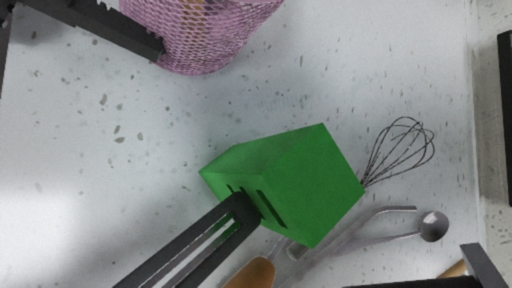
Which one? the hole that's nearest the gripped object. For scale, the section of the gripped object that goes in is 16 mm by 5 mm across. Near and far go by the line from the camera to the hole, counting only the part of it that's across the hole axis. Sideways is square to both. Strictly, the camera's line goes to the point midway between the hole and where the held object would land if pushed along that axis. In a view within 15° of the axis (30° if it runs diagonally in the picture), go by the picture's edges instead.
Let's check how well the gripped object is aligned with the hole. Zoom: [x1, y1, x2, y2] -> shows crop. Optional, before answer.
[150, 148, 290, 288]
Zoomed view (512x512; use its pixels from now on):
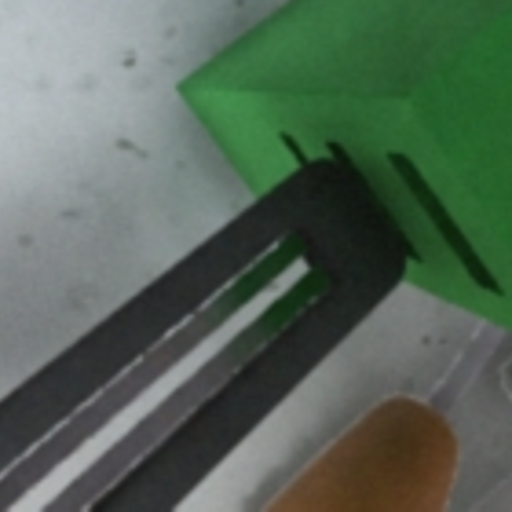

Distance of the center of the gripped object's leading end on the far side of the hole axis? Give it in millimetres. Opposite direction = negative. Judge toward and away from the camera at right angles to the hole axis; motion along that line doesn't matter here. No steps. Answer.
-0.3

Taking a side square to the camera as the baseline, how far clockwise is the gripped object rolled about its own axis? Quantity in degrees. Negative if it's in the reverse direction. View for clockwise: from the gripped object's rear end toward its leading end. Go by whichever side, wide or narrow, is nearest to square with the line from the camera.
6

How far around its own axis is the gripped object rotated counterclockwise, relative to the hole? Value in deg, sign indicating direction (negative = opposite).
14

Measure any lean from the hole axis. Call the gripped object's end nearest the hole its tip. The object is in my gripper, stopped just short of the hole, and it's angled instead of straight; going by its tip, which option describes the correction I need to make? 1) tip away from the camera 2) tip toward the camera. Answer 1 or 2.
2

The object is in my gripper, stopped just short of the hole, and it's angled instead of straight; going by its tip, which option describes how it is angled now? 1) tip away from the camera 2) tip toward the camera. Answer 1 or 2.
1
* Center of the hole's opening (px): [373, 202]
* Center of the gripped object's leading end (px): [366, 208]
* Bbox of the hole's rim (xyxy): [322, 140, 426, 265]
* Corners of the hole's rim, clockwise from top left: [322, 140], [340, 143], [426, 265], [405, 256]
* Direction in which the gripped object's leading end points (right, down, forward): [0.61, -0.40, 0.68]
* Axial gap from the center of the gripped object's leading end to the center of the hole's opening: 1.1 mm
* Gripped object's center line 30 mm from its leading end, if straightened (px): [138, 408]
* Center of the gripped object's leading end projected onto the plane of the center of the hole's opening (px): [374, 201]
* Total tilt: 22°
